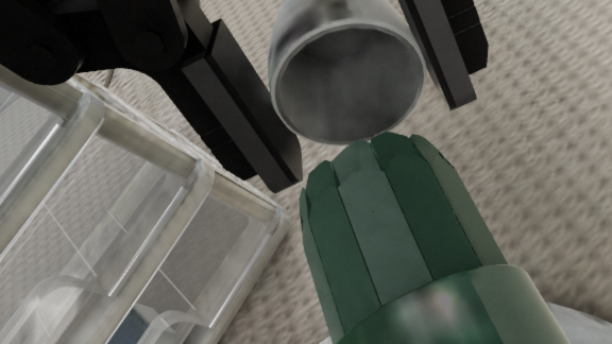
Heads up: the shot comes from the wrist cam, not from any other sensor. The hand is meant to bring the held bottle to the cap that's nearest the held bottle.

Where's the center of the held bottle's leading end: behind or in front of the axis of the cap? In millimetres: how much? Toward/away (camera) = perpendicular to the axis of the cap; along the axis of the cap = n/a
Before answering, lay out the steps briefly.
Leading end at [369, 179], cap at [351, 88]
Gap along the axis ≈ 29.7 mm
Pushed straight in, it lands at [344, 92]
Its miss has a component of 1.5 px away from the viewer
Scale that way ≈ 3.2 px/mm
Offset = 1.5 / 3.2 = 0.5 mm
Answer: 0.5 mm behind
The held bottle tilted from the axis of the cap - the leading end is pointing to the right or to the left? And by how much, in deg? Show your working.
Leading end at [369, 179]
30 mm back along its center line: [427, 316]
If it were straight, that would be at [408, 310]
The difference has a component of 17.4 px to the right
At about 5.95 px/mm, that's 17.4 / 5.95 = 2.9 mm
Its tail end leans asin(2.9 / 30) = 6° that way, so its leading end points to the left
Answer: 6 deg left
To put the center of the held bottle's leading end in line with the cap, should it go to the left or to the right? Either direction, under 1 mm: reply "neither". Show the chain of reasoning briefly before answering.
Leading end at [369, 179], cap at [351, 88]
Gap along the axis ≈ 29.7 mm
Pushed straight in, it lands at [344, 92]
Its miss has a component of 7.8 px to the left
Scale that way ≈ 4.1 px/mm
Offset = 7.8 / 4.1 = 1.9 mm
Answer: right
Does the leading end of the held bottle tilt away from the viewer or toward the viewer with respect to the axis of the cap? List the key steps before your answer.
Leading end at [369, 179]
30 mm back along its center line: [427, 316]
If it were straight, that would be at [408, 310]
The difference has a component of 15.0 px away from the viewer
At about 2.94 px/mm, that's 15.0 / 2.94 = 5.1 mm
Its tail end leans asin(5.1 / 30) = 10° that way, so its leading end points toward the viewer
Answer: toward
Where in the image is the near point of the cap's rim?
[334, 30]
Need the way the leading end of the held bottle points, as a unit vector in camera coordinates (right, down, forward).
[-0.37, -0.71, 0.60]
